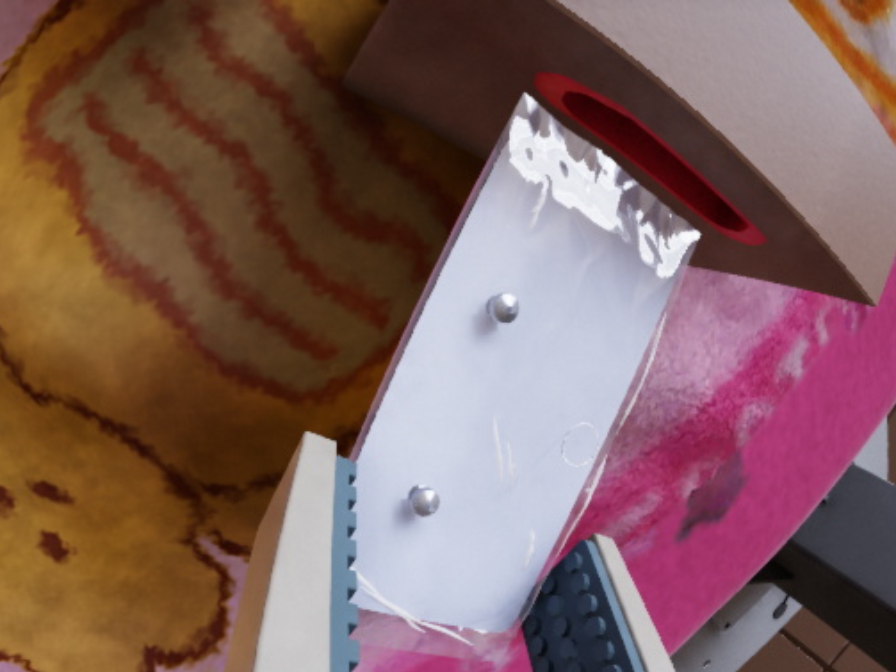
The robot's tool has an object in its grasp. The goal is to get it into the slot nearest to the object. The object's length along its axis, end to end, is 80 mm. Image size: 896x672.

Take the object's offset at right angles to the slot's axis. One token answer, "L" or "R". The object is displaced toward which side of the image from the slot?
L
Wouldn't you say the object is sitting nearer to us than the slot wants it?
Yes
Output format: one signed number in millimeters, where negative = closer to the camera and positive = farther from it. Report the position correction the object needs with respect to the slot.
4.8
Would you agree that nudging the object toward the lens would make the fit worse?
Yes
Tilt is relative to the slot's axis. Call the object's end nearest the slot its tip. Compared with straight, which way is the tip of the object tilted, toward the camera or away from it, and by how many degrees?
Away from the camera, 6°
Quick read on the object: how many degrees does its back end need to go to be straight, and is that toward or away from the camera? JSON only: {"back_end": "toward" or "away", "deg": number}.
{"back_end": "away", "deg": 6}
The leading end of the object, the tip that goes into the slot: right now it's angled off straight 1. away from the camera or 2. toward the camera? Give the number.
1
